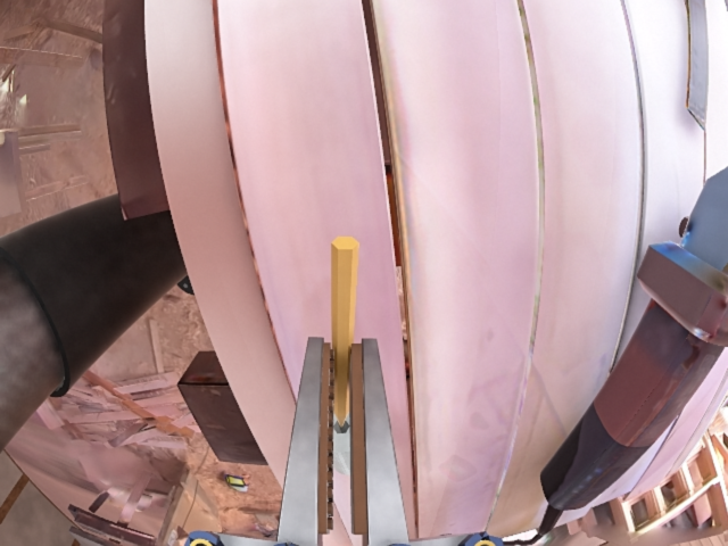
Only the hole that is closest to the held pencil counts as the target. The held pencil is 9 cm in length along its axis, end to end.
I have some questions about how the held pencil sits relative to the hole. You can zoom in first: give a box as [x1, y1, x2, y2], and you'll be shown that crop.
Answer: [280, 340, 400, 460]
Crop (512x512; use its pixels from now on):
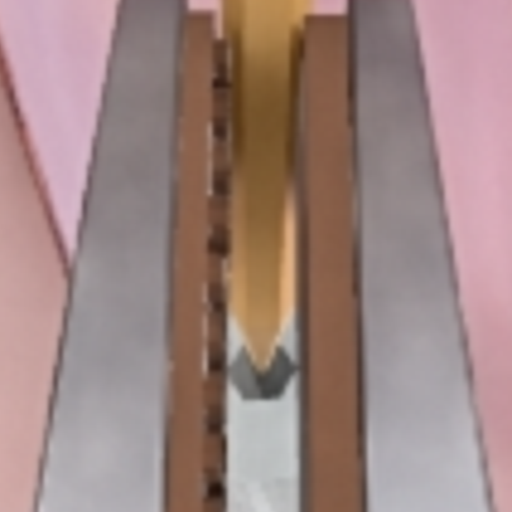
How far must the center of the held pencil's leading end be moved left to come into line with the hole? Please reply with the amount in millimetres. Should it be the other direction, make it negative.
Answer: 0
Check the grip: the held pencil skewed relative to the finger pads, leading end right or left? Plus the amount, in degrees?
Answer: 0°
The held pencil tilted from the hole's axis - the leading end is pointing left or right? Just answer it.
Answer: Left
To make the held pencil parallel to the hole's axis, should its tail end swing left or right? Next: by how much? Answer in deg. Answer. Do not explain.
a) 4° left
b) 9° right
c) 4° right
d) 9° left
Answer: d
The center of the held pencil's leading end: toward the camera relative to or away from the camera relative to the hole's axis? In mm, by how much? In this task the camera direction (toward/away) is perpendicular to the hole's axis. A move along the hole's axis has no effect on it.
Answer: 0 mm
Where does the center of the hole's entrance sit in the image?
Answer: (261, 371)
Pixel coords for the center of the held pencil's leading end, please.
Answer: (261, 369)
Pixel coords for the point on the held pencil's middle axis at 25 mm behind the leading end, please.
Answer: (262, 240)
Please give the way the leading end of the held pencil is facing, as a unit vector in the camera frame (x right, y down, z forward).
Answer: [-0.06, 0.80, 0.60]
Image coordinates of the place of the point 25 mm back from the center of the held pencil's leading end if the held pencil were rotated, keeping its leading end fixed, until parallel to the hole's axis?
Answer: (216, 242)
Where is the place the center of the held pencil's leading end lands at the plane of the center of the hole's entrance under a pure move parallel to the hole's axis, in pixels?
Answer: (261, 370)
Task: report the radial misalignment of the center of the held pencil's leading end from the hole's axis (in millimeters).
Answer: 0
